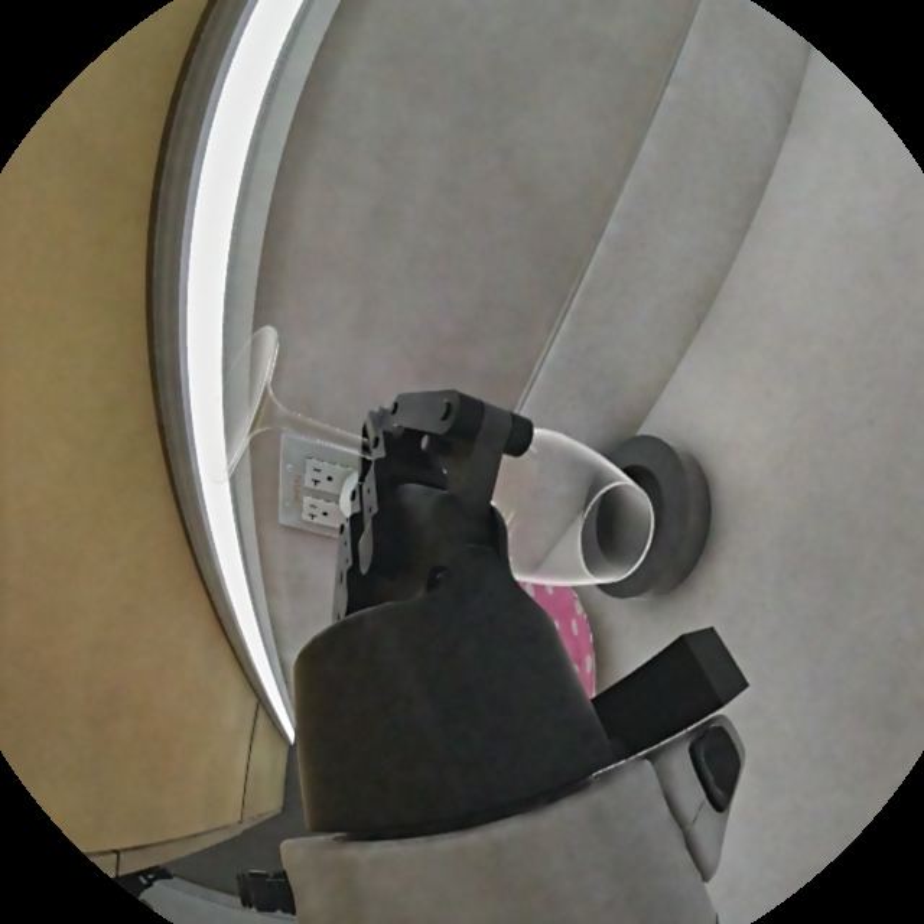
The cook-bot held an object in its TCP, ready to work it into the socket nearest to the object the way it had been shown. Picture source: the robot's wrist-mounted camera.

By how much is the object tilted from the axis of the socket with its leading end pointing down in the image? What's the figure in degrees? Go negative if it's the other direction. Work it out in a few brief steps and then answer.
Leading end at [613, 531]
50 mm back along its center line: [553, 512]
If it were straight, that would be at [546, 519]
The difference has a component of 8.7 px up in the image
At about 1.75 px/mm, that's 8.7 / 1.75 = 5.0 mm
Its rear end leans asin(5.0 / 50) = 6° that way, so its leading end points down in the image
Final answer: 6

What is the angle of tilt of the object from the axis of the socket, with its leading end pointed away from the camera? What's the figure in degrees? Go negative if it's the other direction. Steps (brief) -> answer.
Leading end at [613, 531]
50 mm back along its center line: [553, 512]
If it were straight, that would be at [546, 519]
The difference has a component of 4.6 px towards the camera
At about 0.83 px/mm, that's 4.6 / 0.83 = 5.5 mm
Its rear end leans asin(5.5 / 50) = 6° that way, so its leading end points away from the camera
Final answer: 6

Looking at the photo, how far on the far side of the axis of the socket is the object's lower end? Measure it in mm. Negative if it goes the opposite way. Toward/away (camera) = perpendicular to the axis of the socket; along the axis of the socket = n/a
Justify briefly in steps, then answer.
Leading end at [613, 531], socket at [626, 515]
Gap along the axis ≈ 22.6 mm
Pushed straight in, it lands at [638, 536]
Its miss has a component of 16.2 px towards the camera
Scale that way ≈ 0.92 px/mm
Offset = 16.2 / 0.92 = 17.6 mm
Final answer: -17.6

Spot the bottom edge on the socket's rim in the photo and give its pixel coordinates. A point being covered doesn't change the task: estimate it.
[615, 565]

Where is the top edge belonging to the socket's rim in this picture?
[635, 464]

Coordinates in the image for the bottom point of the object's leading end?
[598, 581]

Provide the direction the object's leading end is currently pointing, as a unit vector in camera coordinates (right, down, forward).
[0.89, 0.32, 0.33]
